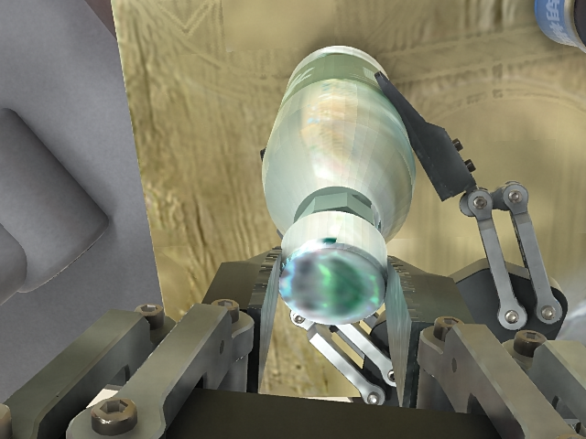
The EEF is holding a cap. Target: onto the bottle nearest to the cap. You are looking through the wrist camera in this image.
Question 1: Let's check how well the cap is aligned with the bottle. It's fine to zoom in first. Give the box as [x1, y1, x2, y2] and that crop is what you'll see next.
[240, 140, 450, 350]
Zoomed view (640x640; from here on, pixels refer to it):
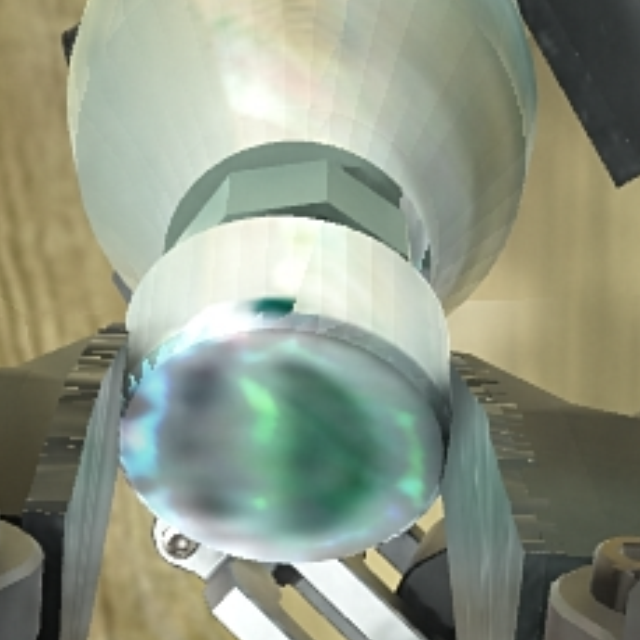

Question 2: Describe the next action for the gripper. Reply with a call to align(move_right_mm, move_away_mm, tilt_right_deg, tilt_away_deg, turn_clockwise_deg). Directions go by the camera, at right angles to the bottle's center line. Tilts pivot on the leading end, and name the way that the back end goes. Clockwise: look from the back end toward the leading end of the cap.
align(0.7, 1.9, 0, -15, 0)
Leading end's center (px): (286, 342)
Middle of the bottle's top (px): (294, 318)
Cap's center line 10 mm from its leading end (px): (282, 416)
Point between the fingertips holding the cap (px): (283, 370)
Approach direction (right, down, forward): [0.08, -0.39, 0.92]
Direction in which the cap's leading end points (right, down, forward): [0.08, -0.62, 0.78]
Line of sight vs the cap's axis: 41.4°
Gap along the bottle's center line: 9.2 mm
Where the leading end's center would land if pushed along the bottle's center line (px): (288, 300)
